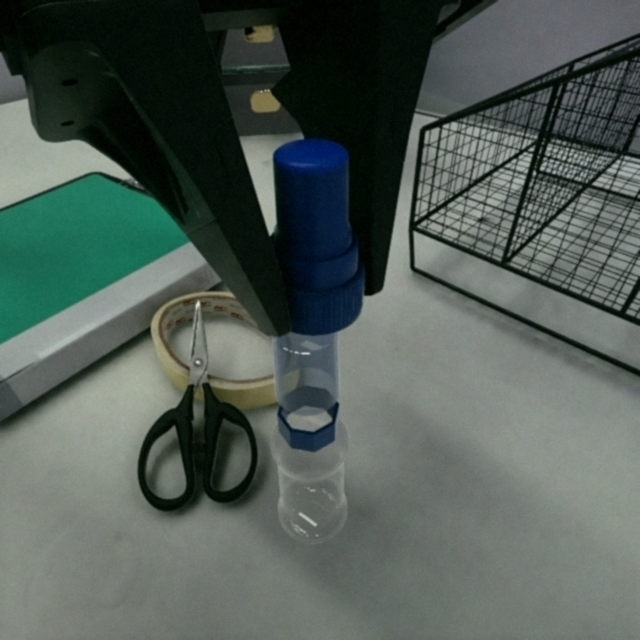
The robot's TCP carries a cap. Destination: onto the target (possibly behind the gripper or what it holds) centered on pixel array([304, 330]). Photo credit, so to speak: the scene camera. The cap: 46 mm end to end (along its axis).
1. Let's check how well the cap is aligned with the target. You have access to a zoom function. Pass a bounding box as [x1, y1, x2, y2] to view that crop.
[150, 60, 500, 410]
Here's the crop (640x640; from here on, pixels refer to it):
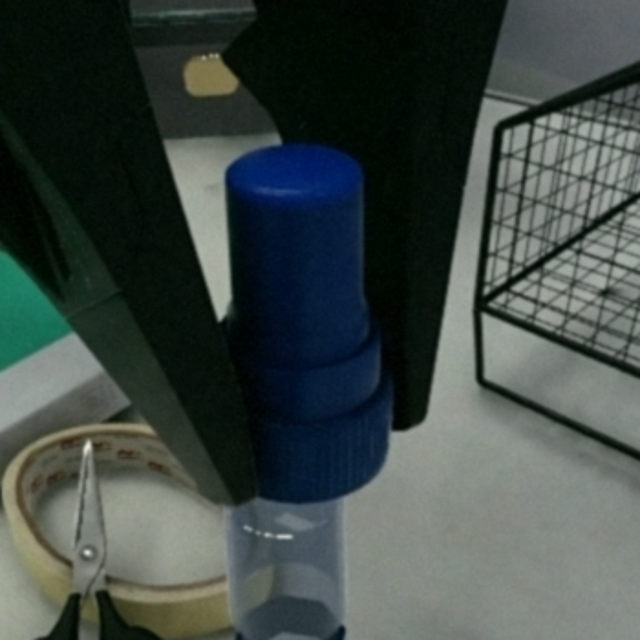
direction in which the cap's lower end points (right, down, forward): [0.02, 0.76, 0.65]
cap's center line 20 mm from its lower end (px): (298, 338)
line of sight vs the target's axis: 47 degrees
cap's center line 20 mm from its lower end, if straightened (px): (299, 339)
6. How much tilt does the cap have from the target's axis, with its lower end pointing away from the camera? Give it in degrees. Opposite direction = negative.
-1
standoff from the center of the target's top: 10.6 mm
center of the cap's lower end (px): (301, 446)
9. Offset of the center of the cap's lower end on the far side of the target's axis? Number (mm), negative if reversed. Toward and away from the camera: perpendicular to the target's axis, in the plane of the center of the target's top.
-0.4
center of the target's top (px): (283, 494)
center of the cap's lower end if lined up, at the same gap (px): (281, 445)
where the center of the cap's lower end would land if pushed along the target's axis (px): (302, 495)
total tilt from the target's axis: 1 degree
